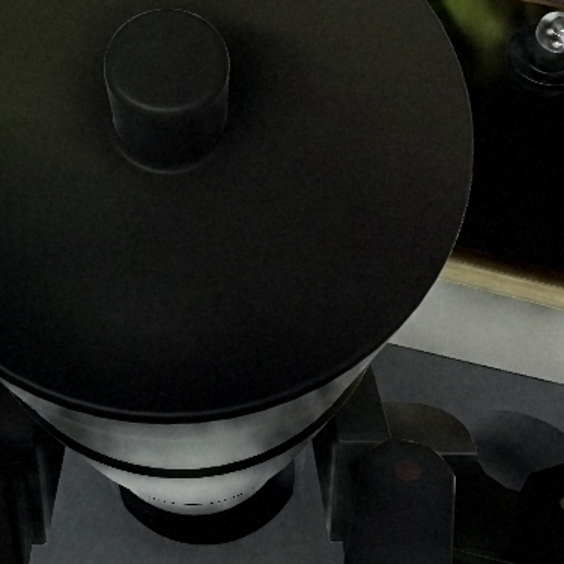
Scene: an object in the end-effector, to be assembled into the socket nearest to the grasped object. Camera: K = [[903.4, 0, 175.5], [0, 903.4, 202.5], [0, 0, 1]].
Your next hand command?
Tilt the object's top 5.9° up in the image, pivoting on its bottom. Shift the object 2.1 mm right and 4.2 mm down in the image. Then guide it straight in.
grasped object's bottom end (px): [193, 414]
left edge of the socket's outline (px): [101, 437]
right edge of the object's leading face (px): [289, 414]
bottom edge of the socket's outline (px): [205, 545]
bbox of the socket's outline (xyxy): [101, 339, 305, 544]
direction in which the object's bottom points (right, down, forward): [0.03, 0.36, 0.93]
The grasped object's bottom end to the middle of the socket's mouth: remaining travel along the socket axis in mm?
Hard to tell from nearly end-on: roughly 0 to 19 mm. A side view would settle it.
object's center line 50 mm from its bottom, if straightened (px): [186, 345]
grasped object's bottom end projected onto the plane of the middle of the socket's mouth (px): [194, 418]
